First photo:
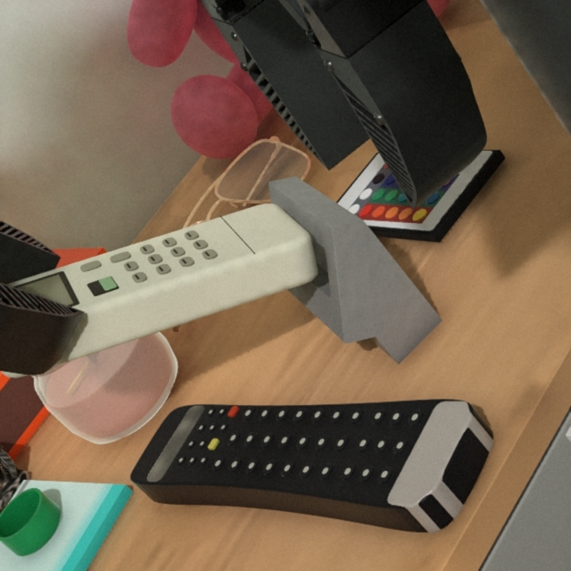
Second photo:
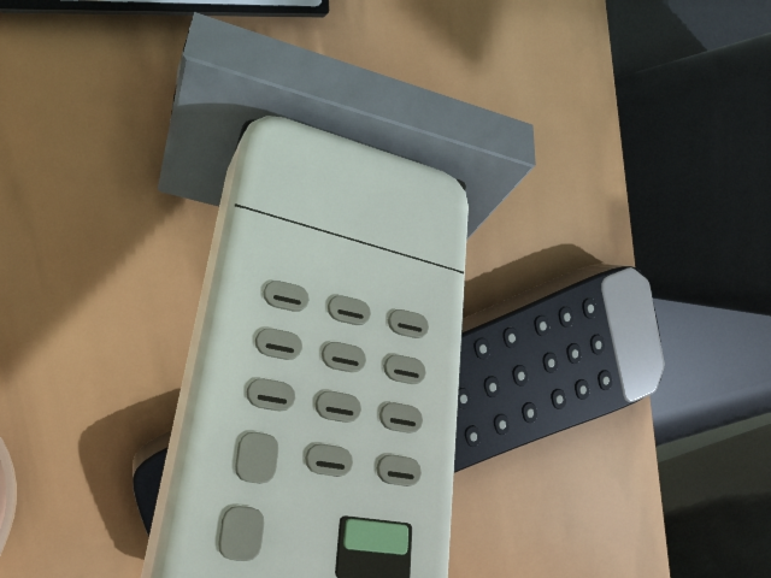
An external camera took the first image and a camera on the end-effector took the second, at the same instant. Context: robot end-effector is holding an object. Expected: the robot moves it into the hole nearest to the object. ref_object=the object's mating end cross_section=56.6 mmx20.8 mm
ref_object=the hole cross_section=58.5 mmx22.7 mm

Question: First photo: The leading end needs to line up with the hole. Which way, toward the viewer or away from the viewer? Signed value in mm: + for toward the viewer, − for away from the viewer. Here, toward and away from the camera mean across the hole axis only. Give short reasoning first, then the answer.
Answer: The first photo: leading end at [298, 237], hole at [305, 255]
The second photo: leading end at [352, 161], hole at [348, 177]
Let g be the gap along the axis, d the offset away from the first photo's camera, and s the offset downward in the first photo
s ≈ -8.6 mm
In the first photo it looks 1.4 mm out along the axis: 0.96 g + 0.28 d = 1.4
In the second photo it looks 0.5 mm across the axis (right is positive): -1.0 d + 0.06 s = 0.5
Solving: g = 1.8 mm, d = -1.0 mm
=> -1.0
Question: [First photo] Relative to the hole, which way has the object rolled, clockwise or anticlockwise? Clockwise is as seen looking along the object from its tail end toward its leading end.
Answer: Clockwise
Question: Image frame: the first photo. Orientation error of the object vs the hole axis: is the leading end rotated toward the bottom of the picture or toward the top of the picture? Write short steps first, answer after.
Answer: Leading end at [298, 237]
50 mm back along its center line: [191, 271]
If it were straight, that would be at [189, 260]
The difference has a component of 11.0 px toward the bottom of the picture
At about 2.31 px/mm, that's 11.0 / 2.31 = 4.8 mm
Its tail end leans asin(4.8 / 50) = 6° that way, so its leading end points toward the top of the picture
=> Up
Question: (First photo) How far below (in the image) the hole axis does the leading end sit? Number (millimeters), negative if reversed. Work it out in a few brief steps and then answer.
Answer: Leading end at [298, 237], hole at [305, 255]
Gap along the axis ≈ 1.7 mm
Pushed straight in, it lands at [301, 236]
Its miss has a component of 19.3 px toward the top of the picture
Scale that way ≈ 2.26 px/mm
Offset = 19.3 / 2.26 = 8.5 mm
=> -8.5
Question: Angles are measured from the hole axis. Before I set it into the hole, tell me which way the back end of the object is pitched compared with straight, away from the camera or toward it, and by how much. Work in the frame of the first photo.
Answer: Away from the camera by 2°
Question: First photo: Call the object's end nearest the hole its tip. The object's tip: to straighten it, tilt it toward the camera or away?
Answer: Away, by 2°.
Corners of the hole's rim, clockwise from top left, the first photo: [281, 215], [325, 248], [331, 299], [287, 261]
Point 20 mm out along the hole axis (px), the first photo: [262, 264]
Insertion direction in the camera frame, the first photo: [0.94, -0.21, 0.26]
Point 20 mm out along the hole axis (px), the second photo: [342, 242]
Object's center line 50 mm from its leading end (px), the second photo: [327, 353]
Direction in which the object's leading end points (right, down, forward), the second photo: [0.09, -0.91, 0.41]
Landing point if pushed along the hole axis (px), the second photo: [352, 156]
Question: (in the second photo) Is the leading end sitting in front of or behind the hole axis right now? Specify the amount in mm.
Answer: In front, 8.6 mm
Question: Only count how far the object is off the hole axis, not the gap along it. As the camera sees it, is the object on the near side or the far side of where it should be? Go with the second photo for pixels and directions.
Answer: the near side
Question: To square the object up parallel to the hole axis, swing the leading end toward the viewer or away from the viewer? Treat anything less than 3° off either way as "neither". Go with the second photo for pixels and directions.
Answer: Away
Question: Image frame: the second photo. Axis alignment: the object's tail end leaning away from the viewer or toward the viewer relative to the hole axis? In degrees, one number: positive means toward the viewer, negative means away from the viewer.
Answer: -6
